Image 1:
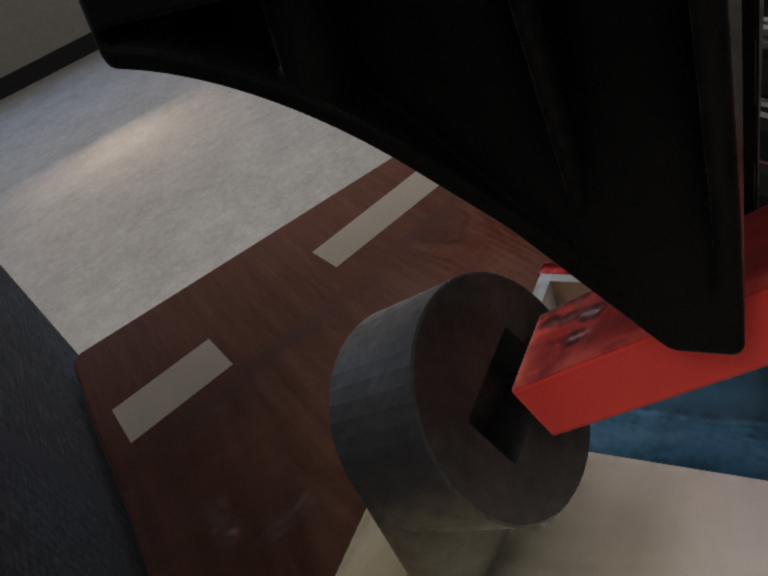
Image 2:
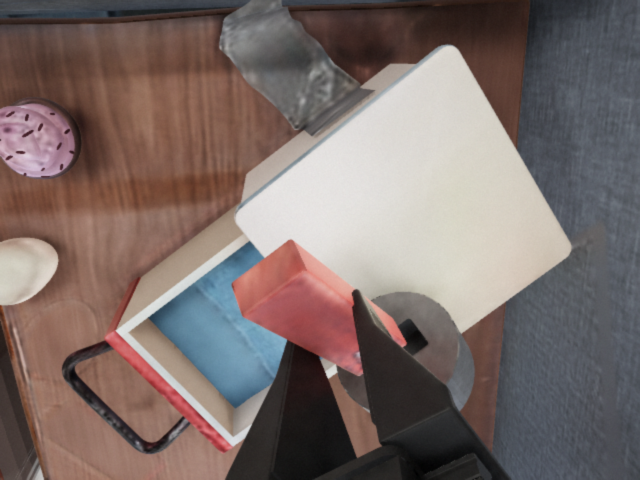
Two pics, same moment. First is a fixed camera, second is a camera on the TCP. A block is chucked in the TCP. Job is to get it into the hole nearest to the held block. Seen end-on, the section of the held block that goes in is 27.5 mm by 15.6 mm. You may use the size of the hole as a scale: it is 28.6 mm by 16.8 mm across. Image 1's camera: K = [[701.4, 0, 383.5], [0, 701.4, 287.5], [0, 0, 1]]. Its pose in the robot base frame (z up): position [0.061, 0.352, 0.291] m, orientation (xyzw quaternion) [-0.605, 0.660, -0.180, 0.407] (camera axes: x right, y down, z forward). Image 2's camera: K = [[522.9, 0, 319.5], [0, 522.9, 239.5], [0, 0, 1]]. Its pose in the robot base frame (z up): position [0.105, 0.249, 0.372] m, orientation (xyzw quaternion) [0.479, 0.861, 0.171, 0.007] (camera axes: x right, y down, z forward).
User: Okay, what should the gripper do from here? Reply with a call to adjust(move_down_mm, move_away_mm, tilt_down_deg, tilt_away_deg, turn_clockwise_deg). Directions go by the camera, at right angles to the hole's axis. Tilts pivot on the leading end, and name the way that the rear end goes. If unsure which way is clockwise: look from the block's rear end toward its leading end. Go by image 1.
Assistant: adjust(2.4, -6.2, 6, -3, -6)
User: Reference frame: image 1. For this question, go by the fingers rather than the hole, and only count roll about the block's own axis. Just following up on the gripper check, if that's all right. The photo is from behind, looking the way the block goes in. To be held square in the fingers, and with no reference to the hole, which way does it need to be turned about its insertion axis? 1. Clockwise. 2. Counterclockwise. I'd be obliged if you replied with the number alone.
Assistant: 1
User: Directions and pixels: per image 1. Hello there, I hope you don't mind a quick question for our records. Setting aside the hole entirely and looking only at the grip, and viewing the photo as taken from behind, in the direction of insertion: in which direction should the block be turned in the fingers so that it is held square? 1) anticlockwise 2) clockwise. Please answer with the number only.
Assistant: 2
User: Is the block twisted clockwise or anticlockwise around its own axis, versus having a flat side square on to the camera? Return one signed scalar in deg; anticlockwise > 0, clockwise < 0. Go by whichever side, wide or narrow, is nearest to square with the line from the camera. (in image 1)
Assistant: 32
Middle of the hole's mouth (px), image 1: (510, 392)
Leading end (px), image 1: (544, 373)
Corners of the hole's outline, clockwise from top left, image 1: (505, 325), (548, 368), (515, 465), (467, 421)
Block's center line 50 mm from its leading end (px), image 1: (754, 287)
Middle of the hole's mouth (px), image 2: (394, 348)
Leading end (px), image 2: (376, 347)
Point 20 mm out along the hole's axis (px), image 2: (379, 331)
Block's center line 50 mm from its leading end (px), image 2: (320, 312)
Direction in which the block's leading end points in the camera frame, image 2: [0.51, 0.43, 0.75]
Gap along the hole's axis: 6.2 mm
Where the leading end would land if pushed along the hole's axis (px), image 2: (380, 352)
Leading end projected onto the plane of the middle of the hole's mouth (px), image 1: (524, 378)
